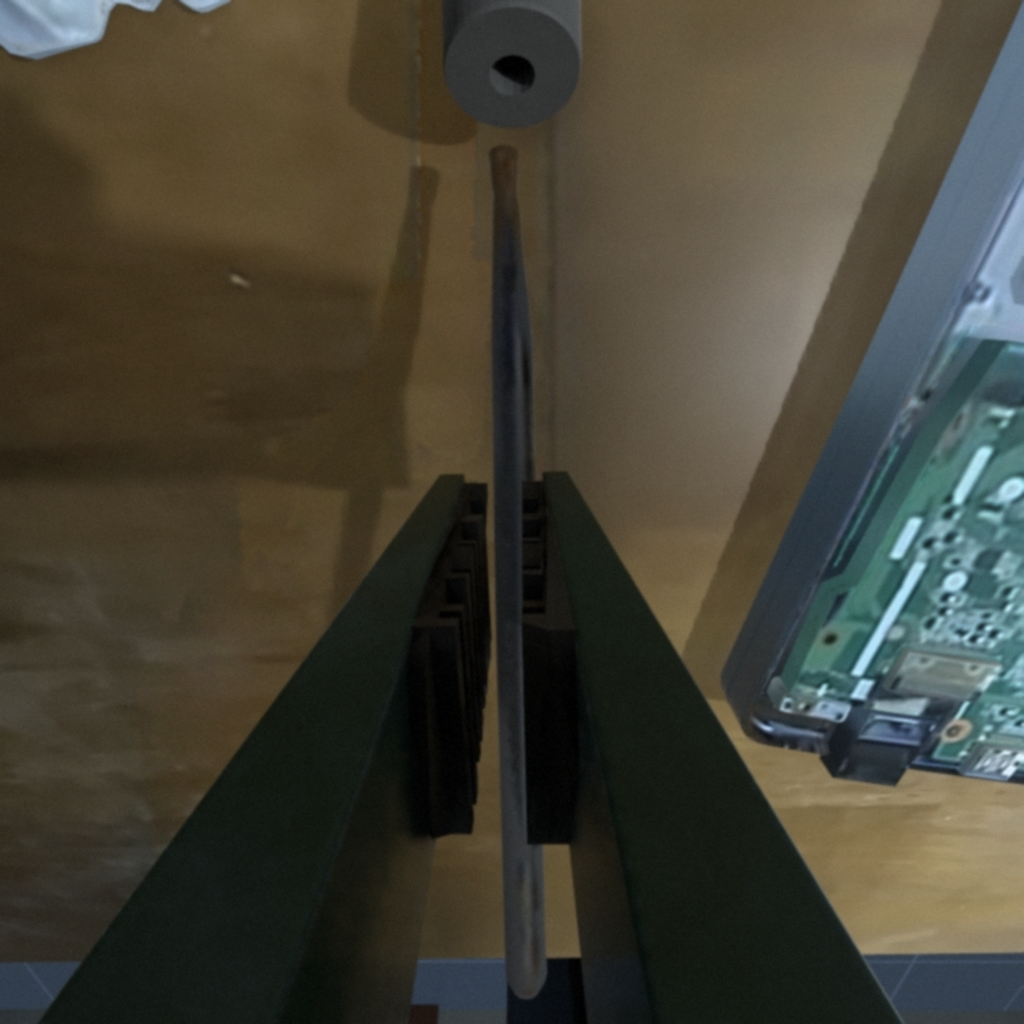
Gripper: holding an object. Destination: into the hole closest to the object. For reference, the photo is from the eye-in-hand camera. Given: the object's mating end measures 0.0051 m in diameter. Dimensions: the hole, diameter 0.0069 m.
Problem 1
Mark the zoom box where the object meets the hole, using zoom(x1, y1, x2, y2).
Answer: zoom(350, 30, 690, 370)
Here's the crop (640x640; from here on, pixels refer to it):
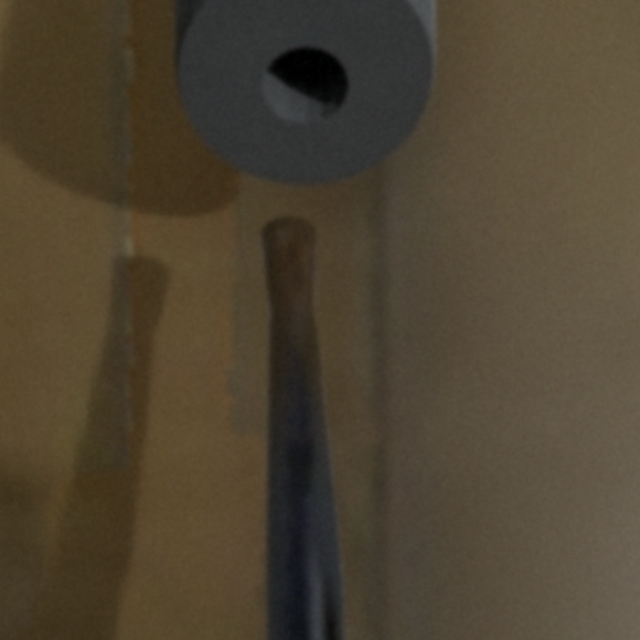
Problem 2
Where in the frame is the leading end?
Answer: (288, 237)
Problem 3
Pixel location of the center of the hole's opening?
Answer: (305, 86)
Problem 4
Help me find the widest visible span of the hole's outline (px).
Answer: 86 px
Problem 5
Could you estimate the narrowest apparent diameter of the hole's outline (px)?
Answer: 76 px
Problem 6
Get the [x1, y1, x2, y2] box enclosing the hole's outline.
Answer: [262, 47, 348, 123]
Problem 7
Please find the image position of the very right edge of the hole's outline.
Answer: (349, 85)
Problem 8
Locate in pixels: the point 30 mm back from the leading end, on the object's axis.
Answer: (297, 575)
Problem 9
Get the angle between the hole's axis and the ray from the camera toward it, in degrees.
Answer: 49 degrees
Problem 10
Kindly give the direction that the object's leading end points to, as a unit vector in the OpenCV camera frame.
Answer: [-0.03, -1.00, -0.02]
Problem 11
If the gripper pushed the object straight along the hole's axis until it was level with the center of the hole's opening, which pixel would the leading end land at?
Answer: (287, 165)
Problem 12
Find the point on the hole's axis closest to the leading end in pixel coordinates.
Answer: (307, 166)
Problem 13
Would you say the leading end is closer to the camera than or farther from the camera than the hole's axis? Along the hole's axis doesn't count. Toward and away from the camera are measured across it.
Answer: farther
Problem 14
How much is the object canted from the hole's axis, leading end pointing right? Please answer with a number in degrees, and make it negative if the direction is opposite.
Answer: -1
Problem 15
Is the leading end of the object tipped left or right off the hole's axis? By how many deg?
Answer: left, 1 degree
